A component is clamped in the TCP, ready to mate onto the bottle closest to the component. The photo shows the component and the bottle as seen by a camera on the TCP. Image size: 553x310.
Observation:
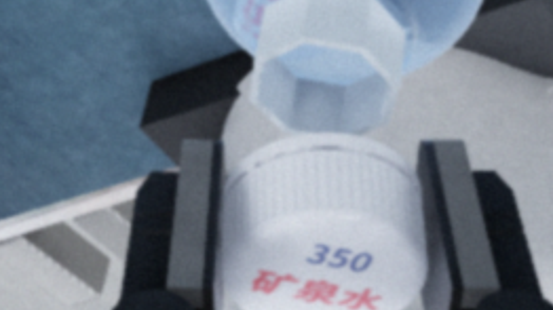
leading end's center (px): [321, 198]
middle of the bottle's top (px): [323, 92]
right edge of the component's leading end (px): [419, 201]
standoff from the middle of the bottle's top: 21.7 mm
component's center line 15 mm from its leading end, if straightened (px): [311, 273]
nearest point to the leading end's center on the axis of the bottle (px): [309, 189]
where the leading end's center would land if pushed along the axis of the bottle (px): [334, 101]

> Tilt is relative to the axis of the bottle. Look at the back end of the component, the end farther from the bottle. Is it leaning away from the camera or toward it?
Toward it

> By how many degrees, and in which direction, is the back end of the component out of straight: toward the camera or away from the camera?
3°, toward the camera

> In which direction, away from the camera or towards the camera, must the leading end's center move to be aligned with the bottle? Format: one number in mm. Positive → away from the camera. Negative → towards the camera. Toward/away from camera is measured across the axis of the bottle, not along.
-1.8

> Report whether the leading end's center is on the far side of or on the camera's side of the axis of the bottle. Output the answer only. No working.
far side

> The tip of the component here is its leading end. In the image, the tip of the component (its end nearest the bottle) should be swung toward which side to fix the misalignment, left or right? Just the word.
right

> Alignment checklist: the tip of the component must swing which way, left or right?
right
